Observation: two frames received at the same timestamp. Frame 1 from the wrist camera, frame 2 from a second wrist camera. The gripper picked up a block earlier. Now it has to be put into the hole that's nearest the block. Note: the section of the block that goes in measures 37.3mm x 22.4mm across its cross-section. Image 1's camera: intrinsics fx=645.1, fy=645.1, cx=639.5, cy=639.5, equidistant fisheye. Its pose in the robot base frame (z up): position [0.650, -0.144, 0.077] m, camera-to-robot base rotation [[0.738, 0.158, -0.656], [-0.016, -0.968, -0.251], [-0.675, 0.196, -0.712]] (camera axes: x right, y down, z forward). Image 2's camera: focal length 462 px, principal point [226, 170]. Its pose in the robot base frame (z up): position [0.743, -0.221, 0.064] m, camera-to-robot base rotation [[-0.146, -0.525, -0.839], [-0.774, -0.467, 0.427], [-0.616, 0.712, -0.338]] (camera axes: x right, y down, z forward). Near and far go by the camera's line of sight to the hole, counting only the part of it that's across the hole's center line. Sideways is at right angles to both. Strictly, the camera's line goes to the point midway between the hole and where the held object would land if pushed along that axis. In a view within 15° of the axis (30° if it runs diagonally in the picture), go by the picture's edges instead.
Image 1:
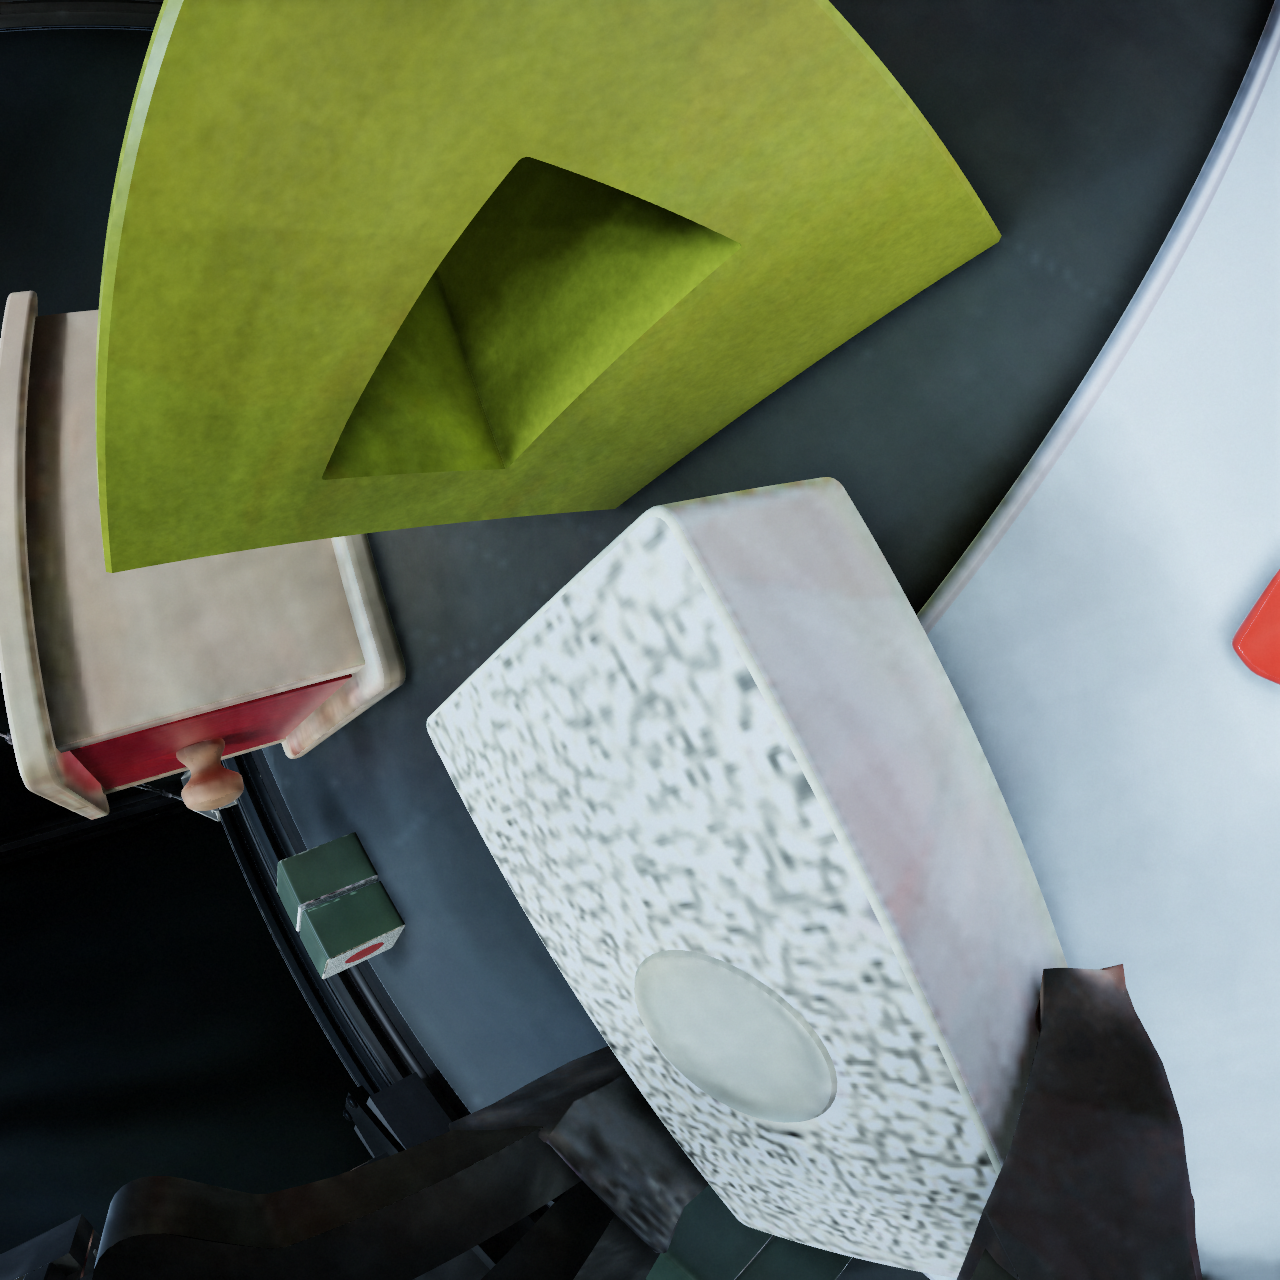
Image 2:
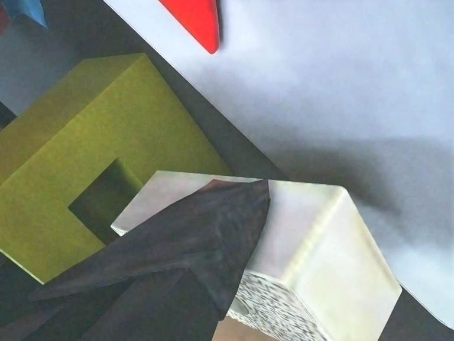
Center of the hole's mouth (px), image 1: [508, 359]
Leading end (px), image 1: [607, 605]
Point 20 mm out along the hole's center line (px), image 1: [589, 561]
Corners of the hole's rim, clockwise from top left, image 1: [518, 153], [743, 245], [506, 468], [317, 480]
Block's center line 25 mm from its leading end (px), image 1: [754, 868]
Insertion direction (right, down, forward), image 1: [-0.38, -0.92, 0.10]
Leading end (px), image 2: [171, 234]
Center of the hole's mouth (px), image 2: [129, 218]
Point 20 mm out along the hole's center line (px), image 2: [156, 233]
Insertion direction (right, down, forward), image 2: [-0.60, -0.15, 0.78]
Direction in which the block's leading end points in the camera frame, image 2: [-0.60, -0.03, 0.80]
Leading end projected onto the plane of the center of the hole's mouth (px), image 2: [138, 218]
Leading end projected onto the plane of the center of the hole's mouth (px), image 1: [516, 377]
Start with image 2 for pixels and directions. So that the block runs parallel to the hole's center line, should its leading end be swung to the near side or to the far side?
Near side
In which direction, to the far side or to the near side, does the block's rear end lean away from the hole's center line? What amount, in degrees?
4 degrees to the near side
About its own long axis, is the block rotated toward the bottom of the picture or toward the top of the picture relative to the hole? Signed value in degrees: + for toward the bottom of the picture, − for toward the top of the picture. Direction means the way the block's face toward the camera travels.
+1
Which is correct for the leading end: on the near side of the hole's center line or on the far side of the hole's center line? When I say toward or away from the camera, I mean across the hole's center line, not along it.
Far side
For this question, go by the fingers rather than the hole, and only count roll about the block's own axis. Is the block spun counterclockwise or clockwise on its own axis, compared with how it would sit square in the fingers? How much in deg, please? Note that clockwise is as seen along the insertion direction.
0 degrees
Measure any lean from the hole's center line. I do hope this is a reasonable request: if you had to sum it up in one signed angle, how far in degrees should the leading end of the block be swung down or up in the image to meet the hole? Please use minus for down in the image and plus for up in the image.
+6°
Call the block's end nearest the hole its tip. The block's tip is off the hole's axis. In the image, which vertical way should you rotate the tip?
Up
